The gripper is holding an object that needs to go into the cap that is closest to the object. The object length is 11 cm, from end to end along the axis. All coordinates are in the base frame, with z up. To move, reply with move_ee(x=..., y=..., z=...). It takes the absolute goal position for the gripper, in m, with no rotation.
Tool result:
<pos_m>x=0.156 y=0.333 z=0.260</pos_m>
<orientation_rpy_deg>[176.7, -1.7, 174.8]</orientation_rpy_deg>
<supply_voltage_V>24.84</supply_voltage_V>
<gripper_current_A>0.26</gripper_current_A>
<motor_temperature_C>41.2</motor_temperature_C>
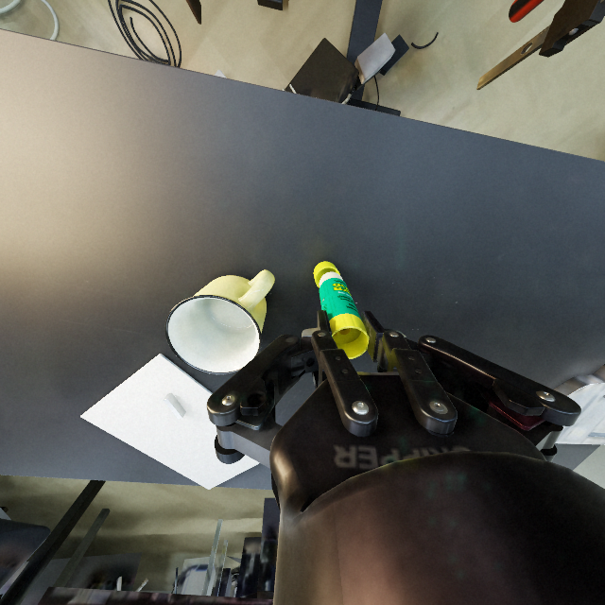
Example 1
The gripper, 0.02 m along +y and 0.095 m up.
move_ee(x=0.156, y=0.353, z=0.355)
